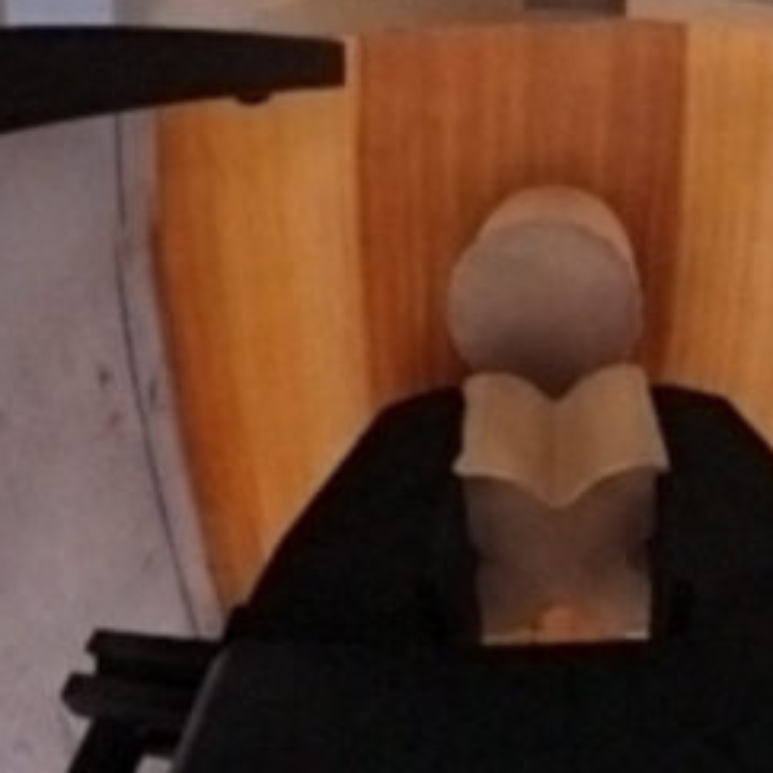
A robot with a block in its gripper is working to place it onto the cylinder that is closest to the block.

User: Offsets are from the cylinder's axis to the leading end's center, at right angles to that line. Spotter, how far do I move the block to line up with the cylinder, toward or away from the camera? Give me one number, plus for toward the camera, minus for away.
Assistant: +15.9 mm

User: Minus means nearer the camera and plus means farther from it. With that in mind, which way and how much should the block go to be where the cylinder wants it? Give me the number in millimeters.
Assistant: -15.9 mm

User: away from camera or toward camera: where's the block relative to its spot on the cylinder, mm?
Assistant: away from camera, 15.9 mm

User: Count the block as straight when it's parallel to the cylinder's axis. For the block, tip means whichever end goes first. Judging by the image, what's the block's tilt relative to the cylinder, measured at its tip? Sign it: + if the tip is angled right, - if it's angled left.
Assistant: -4°

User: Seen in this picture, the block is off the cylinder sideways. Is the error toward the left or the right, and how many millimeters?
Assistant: Toward the right, 4.6 mm
